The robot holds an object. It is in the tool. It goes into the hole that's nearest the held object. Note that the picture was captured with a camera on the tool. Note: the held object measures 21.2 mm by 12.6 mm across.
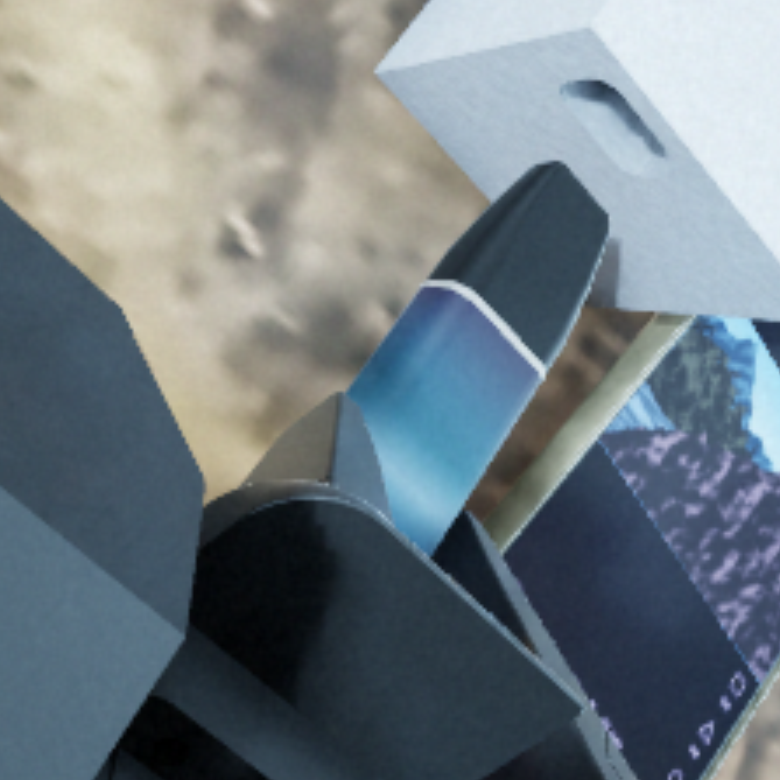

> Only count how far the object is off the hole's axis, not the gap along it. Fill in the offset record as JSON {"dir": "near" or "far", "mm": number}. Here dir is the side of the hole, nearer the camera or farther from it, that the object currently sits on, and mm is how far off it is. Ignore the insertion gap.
{"dir": "near", "mm": 2}

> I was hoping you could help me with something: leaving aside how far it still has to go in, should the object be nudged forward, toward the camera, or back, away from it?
back

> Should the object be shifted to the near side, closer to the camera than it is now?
No
